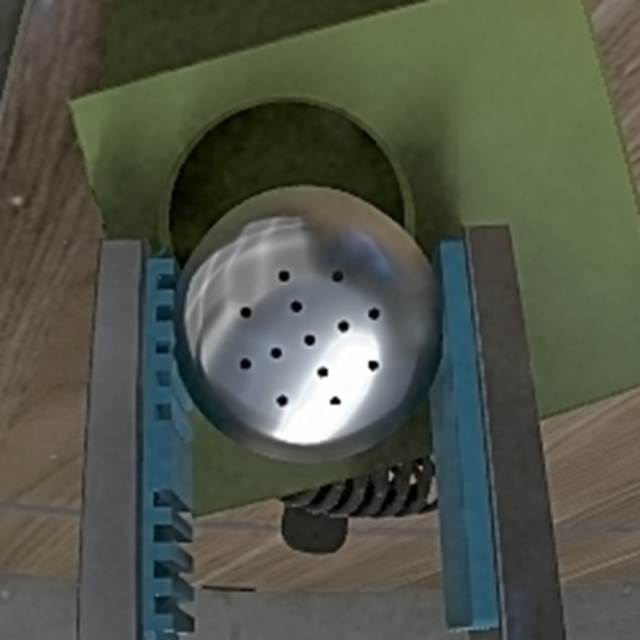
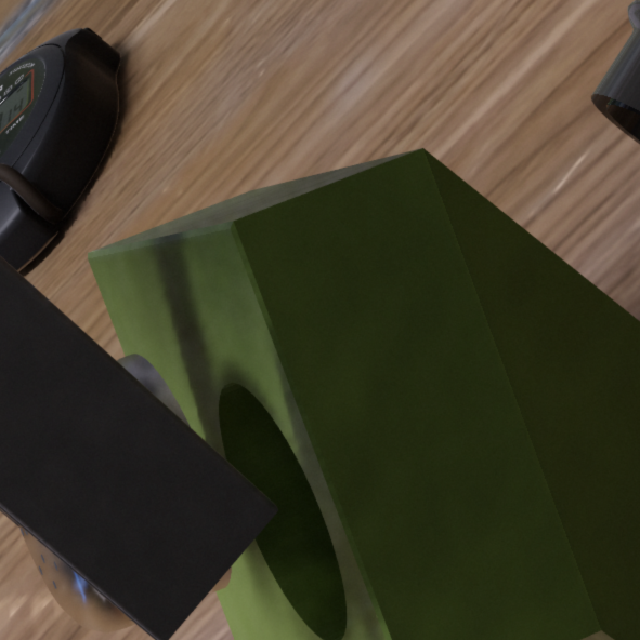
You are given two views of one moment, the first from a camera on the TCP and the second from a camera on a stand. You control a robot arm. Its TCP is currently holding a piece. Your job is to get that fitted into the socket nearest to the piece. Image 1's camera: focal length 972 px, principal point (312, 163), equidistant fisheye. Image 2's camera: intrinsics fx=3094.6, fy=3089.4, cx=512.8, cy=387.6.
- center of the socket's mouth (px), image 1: (287, 225)
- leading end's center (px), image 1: (304, 308)
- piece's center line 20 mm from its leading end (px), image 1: (309, 337)
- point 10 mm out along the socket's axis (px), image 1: (287, 231)
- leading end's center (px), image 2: (177, 471)
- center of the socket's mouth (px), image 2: (281, 513)
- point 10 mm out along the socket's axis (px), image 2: (214, 541)
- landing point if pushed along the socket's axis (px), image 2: (254, 439)
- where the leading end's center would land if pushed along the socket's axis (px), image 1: (303, 296)
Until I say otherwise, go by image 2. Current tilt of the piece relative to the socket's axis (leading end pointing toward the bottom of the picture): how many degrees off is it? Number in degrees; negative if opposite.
1
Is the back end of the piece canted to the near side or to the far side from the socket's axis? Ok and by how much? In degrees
0°
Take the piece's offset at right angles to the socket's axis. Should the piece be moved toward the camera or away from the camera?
away from the camera
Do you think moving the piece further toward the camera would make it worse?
Yes
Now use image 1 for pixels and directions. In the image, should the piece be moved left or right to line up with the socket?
Left
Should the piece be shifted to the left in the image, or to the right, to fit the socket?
It should be shifted to the left.
